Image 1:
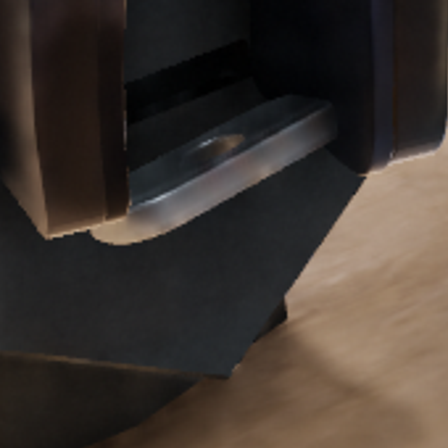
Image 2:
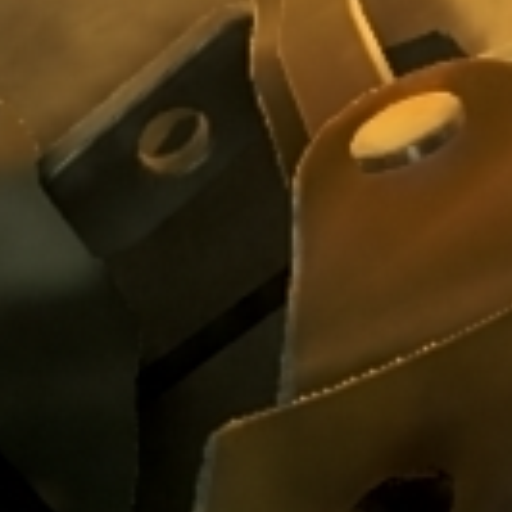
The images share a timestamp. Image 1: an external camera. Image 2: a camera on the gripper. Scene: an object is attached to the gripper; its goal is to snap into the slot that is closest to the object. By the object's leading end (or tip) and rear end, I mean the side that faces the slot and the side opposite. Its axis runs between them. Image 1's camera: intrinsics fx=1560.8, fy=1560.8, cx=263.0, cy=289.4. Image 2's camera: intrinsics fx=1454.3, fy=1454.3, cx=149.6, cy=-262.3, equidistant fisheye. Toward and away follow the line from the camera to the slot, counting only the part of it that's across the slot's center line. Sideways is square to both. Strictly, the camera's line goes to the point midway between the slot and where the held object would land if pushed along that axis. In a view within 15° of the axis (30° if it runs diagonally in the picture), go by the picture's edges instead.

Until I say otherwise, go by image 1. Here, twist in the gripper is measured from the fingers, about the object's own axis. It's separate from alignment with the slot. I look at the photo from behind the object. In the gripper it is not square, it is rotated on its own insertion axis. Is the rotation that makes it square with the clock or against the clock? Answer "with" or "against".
with
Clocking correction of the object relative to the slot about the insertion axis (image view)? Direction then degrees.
CW 5 deg
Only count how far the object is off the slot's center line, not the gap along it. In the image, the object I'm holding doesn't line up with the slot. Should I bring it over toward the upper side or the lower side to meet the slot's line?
upper
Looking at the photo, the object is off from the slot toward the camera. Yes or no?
Yes
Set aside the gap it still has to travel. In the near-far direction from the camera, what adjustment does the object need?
Move it farther from the camera.
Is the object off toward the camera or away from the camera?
toward the camera
